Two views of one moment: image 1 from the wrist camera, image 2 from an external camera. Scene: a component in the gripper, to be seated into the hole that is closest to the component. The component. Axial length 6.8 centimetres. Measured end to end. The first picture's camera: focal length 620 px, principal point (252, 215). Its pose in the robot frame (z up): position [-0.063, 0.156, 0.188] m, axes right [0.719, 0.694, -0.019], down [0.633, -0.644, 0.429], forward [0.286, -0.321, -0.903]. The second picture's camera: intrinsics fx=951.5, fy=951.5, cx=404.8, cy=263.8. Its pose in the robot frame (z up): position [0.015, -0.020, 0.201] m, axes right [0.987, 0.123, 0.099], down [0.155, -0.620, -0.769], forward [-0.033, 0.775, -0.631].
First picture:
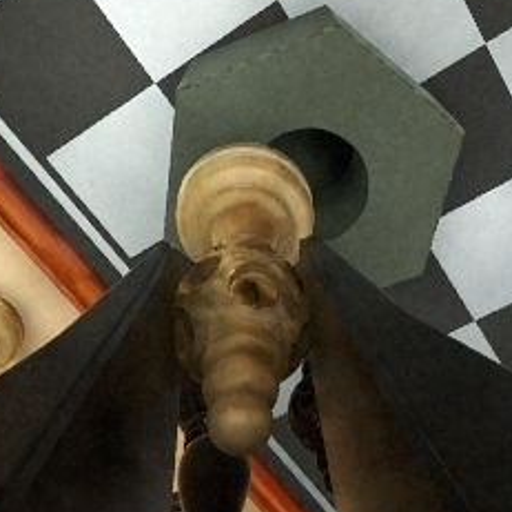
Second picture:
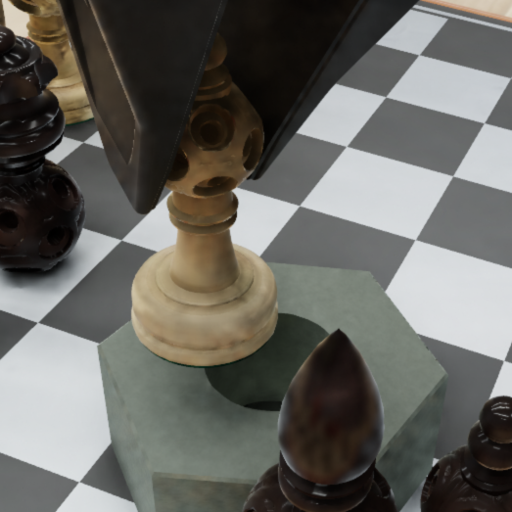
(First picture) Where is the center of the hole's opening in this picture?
(307, 189)

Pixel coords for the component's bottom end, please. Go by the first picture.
(246, 205)

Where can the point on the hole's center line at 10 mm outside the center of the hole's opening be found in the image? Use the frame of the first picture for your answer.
(310, 206)

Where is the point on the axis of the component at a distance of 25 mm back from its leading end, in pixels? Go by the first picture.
(243, 264)

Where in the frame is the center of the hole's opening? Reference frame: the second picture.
(274, 358)

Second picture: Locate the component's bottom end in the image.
(206, 318)

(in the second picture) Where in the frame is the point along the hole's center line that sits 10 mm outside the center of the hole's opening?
(275, 324)

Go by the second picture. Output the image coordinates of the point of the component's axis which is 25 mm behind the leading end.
(203, 217)

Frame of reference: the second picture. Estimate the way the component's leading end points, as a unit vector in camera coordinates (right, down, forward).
[-0.10, 0.77, 0.62]

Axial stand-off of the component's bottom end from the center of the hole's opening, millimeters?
15.9 mm

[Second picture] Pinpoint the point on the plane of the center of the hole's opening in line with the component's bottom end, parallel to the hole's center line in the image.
(209, 374)

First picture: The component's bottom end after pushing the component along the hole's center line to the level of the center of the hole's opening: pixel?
(248, 176)

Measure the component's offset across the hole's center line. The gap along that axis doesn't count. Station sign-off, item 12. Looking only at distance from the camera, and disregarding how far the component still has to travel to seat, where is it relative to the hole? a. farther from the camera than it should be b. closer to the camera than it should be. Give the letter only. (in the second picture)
b

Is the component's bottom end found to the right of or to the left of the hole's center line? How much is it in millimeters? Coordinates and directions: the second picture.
left, 13.7 mm

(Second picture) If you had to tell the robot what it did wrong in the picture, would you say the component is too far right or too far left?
I'd say it's too far left.

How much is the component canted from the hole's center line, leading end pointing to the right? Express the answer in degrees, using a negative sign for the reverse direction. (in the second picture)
-0.4
